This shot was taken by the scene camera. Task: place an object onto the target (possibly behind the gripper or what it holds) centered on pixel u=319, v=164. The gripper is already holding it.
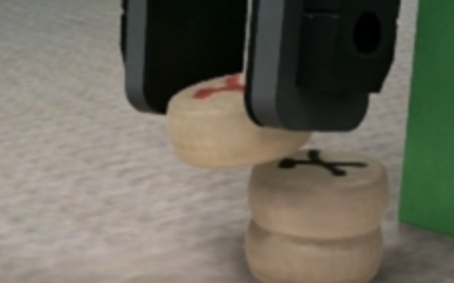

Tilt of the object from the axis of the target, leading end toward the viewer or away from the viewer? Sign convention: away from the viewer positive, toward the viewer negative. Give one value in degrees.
2.5

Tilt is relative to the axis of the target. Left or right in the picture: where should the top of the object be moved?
Right

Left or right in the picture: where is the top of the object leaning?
Left
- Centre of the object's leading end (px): (245,147)
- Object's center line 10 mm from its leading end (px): (235,89)
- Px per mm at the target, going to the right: 5.8
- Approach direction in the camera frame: [0.01, 0.91, 0.41]
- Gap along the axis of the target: 3.7 mm
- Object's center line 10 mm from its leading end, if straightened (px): (245,88)
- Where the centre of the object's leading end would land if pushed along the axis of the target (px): (245,168)
